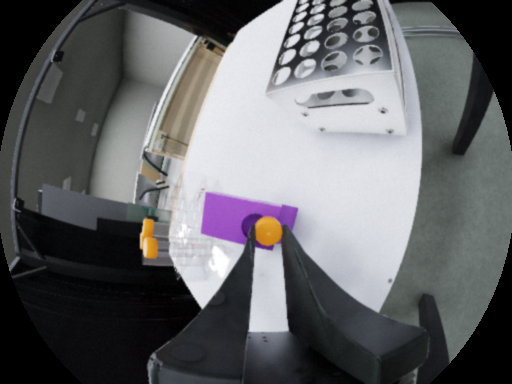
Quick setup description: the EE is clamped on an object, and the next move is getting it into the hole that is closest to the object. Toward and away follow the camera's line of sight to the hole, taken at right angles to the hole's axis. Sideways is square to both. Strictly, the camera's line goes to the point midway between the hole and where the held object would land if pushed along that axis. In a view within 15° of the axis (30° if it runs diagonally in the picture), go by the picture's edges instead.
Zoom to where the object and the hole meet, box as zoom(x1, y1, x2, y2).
zoom(230, 190, 330, 290)
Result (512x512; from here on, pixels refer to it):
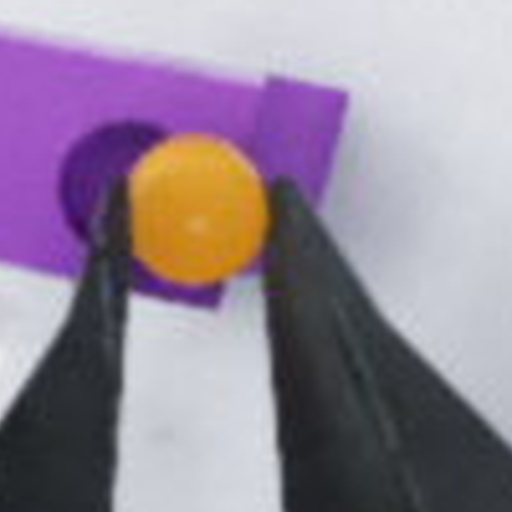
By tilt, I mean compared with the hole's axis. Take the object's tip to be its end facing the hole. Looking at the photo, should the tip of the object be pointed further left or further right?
It should be pointed further right.
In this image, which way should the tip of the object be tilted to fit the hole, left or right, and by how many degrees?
Right, 10 degrees
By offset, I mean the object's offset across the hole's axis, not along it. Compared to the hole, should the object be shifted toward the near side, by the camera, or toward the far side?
Toward the far side, 5 mm.
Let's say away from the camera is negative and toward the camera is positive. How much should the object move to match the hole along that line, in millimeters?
-5 mm
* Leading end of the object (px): [193, 198]
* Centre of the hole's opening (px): [130, 192]
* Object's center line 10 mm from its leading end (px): [197, 220]
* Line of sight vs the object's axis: 19°
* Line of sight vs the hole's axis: 17°
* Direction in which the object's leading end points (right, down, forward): [0.01, -0.12, 0.99]
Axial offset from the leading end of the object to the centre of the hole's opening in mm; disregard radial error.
Unclear from this far: probably 0 to 15 mm. A closer look would help.
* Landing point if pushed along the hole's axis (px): [195, 192]
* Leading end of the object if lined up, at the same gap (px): [125, 198]
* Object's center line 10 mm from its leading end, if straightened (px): [186, 215]
